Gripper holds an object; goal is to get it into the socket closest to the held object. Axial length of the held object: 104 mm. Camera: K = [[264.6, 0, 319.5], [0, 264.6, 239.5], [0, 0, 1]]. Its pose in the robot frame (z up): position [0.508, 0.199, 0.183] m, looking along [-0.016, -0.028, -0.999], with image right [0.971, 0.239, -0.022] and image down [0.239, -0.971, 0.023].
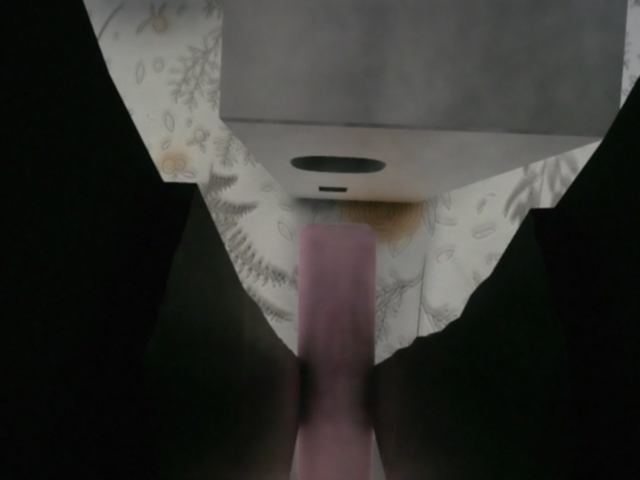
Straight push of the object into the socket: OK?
No. Swing the object's tail end 4° toward the camera, pivoting on its leading end. Shift the object 1.6 mm toward the camera. Then slide it straight in.

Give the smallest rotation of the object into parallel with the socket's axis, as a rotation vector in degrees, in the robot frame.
[-4, -1, -2]

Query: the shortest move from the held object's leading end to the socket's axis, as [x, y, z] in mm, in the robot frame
[-0.8, -0.2, 1.5]
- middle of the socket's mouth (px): (337, 165)
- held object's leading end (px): (337, 223)
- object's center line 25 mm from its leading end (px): (336, 305)
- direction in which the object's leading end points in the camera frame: [0.01, -1.00, -0.09]
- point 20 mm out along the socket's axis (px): (334, 235)
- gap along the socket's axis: 16.4 mm
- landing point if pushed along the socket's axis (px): (340, 167)
